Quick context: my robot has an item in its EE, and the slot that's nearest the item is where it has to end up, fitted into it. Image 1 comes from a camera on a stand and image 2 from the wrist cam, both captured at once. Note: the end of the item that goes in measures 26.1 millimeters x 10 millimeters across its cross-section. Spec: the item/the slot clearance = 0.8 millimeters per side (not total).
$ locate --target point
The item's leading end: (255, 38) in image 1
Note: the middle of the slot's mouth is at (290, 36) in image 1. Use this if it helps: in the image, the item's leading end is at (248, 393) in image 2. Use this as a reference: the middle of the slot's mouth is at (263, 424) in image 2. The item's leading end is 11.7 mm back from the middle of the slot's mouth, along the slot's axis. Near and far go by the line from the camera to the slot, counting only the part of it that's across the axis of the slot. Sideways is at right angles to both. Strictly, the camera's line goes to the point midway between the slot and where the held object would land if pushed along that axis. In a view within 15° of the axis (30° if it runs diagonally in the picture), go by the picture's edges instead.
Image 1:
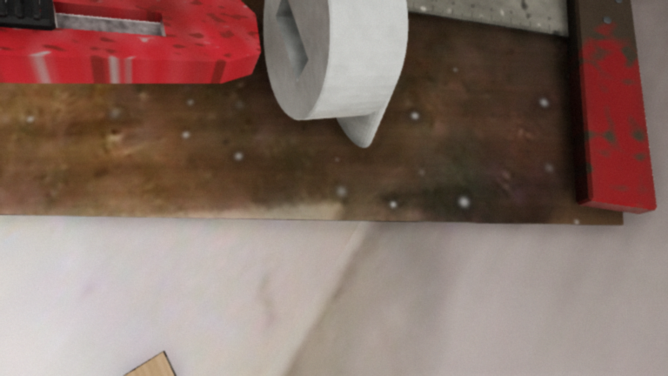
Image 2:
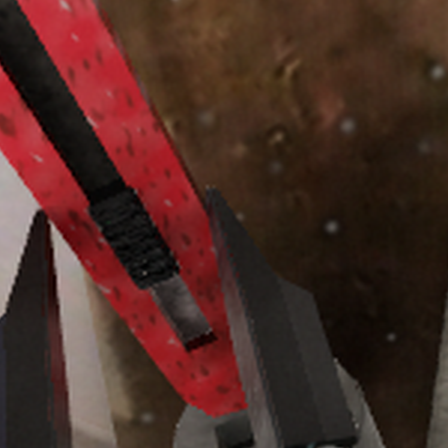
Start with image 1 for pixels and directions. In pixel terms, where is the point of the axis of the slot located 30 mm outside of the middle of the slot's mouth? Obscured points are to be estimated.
(196, 33)
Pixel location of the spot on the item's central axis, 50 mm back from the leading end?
(66, 21)
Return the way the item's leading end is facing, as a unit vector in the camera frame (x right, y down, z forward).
[0.85, -0.12, 0.51]
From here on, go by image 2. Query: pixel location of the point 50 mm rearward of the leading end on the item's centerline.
(172, 264)
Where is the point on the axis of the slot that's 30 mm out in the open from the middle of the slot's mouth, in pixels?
(221, 355)
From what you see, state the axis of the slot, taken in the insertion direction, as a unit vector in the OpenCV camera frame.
[0.41, 0.67, 0.62]
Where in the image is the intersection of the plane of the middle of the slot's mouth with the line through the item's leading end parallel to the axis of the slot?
(263, 418)
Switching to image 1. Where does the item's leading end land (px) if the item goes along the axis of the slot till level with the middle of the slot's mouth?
(288, 39)
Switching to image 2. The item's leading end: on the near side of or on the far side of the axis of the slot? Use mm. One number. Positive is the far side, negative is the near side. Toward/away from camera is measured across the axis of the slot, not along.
2
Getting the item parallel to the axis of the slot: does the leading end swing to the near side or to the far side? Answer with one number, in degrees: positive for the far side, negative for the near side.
-3
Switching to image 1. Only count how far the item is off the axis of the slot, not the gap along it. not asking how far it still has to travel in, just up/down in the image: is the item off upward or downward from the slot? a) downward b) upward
a
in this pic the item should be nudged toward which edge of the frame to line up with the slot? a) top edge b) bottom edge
a
